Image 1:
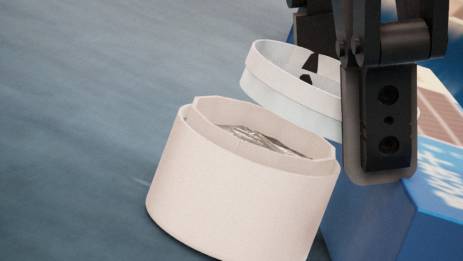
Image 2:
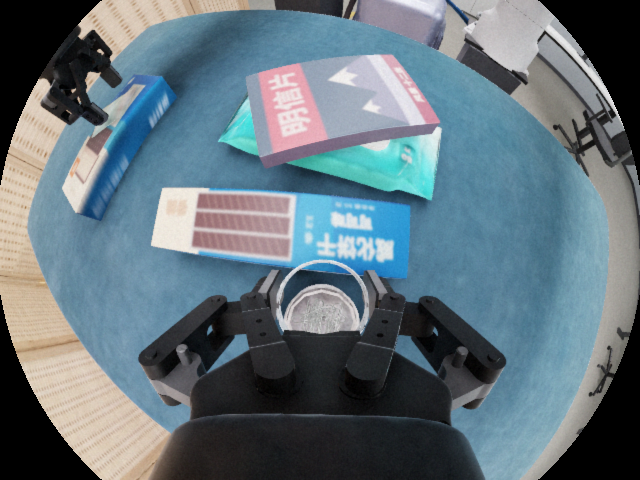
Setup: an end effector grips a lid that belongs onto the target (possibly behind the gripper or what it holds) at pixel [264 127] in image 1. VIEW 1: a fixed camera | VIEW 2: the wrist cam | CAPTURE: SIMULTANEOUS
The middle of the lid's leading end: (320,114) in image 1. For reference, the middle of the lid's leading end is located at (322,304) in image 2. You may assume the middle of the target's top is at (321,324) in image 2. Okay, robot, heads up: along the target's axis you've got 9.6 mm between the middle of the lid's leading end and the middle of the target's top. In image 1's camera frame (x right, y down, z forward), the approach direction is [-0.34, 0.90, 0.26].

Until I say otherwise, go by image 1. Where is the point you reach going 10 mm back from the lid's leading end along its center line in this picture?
(332,86)

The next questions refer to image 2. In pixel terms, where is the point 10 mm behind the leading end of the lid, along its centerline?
(322,306)

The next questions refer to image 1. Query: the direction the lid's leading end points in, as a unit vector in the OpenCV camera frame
[-0.37, 0.89, 0.25]

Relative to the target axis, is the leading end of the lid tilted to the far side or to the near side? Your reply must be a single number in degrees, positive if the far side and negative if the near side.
-1.0

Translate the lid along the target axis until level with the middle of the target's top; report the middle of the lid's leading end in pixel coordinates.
(310,140)

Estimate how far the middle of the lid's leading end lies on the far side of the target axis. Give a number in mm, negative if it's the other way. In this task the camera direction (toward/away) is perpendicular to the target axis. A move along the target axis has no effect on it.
4.6

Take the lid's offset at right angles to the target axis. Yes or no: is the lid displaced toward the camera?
No

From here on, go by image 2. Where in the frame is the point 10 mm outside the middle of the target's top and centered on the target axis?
(321,328)

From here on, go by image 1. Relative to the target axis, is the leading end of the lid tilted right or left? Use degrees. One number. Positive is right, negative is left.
-2.0

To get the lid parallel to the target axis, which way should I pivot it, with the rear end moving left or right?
Left

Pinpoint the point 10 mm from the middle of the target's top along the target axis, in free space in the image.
(275,99)

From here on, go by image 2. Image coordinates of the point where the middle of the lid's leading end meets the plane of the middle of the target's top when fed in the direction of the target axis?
(322,303)

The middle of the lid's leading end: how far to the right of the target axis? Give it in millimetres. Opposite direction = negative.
0.7
